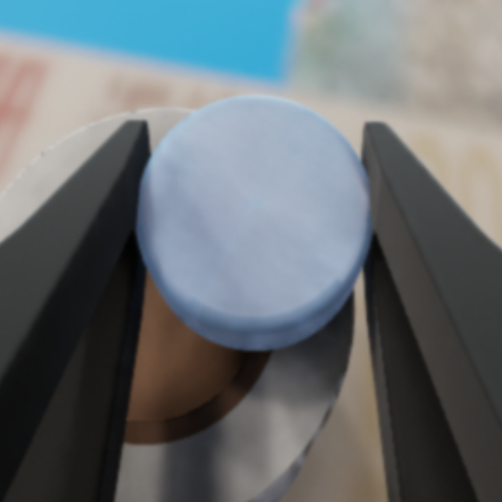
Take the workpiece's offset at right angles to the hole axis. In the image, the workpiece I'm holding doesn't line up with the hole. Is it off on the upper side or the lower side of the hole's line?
upper
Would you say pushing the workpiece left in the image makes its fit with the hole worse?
No
